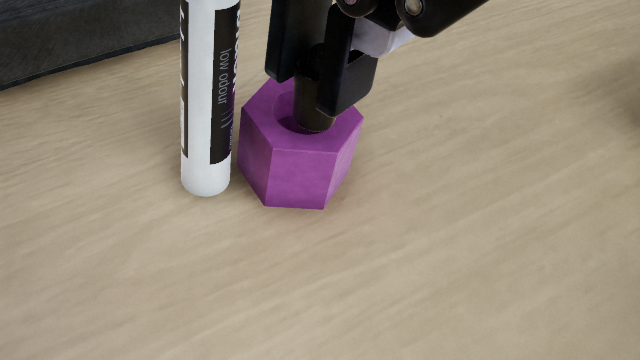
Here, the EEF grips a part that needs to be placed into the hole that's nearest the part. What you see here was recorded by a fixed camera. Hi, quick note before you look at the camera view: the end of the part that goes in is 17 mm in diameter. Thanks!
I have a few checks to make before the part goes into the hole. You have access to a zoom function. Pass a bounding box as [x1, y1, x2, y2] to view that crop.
[230, 70, 380, 220]
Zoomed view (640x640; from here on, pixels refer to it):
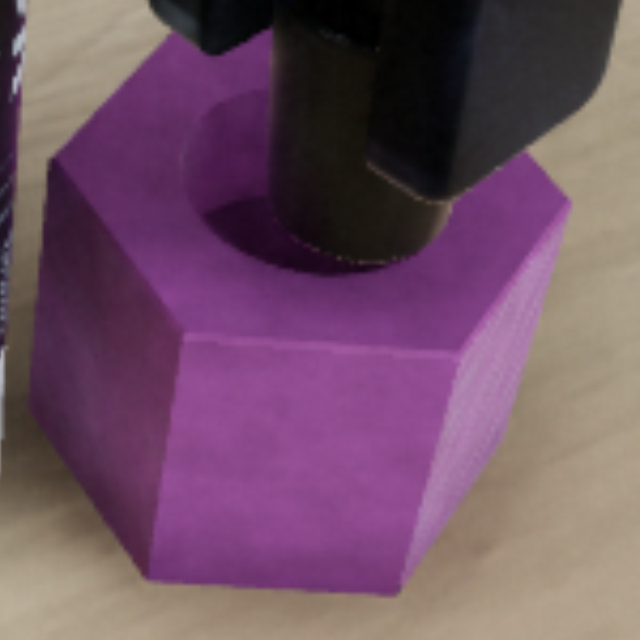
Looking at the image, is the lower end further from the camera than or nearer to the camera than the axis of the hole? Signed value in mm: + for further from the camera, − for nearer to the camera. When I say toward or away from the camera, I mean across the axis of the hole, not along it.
-7
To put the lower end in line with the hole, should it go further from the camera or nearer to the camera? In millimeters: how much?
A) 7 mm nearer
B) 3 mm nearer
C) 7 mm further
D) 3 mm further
C
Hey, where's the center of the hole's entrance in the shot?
(315, 177)
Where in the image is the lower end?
(356, 197)
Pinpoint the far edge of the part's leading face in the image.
(369, 134)
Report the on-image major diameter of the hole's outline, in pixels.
272 px
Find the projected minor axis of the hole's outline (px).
185 px
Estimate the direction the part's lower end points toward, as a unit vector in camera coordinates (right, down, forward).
[-0.15, 0.64, 0.76]
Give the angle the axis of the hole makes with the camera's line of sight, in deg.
47 deg
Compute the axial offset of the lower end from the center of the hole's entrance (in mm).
5 mm
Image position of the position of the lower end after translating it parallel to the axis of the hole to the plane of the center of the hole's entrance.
(347, 242)
